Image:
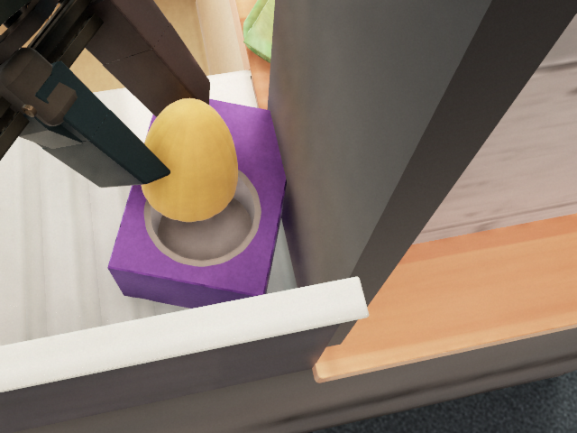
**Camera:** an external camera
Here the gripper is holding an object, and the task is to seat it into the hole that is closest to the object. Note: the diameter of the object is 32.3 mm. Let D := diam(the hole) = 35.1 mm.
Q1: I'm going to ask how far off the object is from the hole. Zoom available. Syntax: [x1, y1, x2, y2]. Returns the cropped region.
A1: [60, 70, 290, 300]
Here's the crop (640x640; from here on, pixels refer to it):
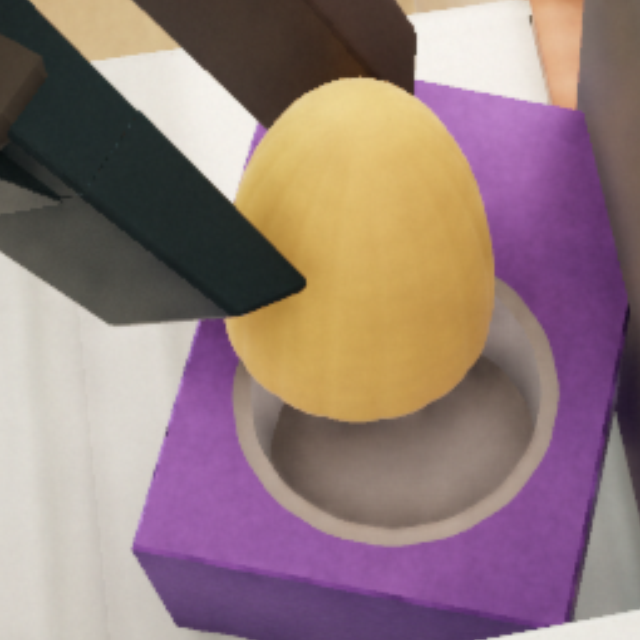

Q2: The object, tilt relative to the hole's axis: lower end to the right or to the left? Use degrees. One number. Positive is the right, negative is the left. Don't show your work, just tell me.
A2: -4.4

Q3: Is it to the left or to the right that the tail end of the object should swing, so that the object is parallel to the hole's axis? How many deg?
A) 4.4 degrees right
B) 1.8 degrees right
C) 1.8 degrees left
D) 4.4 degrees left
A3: D

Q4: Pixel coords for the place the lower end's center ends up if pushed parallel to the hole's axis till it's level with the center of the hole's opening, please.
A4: [361, 316]

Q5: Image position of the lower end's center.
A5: [359, 300]

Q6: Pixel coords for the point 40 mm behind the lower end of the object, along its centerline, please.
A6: [361, 127]

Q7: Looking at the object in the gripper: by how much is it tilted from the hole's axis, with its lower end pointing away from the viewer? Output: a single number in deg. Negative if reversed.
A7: -0.7

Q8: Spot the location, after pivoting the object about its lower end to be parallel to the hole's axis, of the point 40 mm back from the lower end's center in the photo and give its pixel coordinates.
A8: [332, 135]

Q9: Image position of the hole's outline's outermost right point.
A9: [539, 370]

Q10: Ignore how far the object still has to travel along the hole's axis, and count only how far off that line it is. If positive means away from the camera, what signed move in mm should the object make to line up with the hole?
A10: -11 mm

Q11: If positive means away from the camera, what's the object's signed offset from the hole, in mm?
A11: +11 mm

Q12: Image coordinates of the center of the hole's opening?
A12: [396, 391]

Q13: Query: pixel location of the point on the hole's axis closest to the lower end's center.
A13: [394, 376]
